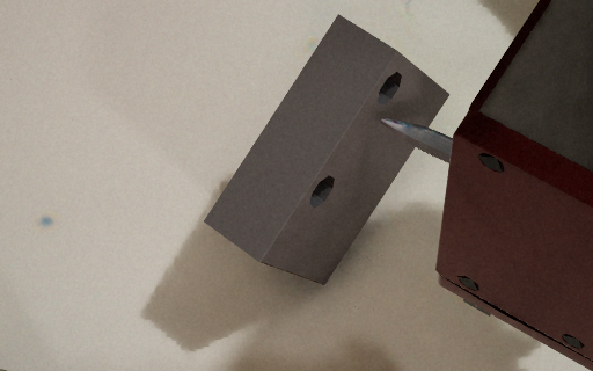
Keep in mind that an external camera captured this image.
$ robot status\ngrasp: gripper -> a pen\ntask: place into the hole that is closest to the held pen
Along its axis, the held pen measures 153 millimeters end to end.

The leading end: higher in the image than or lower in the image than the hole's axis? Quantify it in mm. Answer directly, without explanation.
Lower, 9 mm
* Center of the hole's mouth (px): [389, 88]
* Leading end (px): [381, 120]
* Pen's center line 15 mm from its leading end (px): [423, 138]
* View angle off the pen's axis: 67°
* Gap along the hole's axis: 3 mm
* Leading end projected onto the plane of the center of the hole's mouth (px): [373, 115]
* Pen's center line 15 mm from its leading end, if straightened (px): [419, 144]
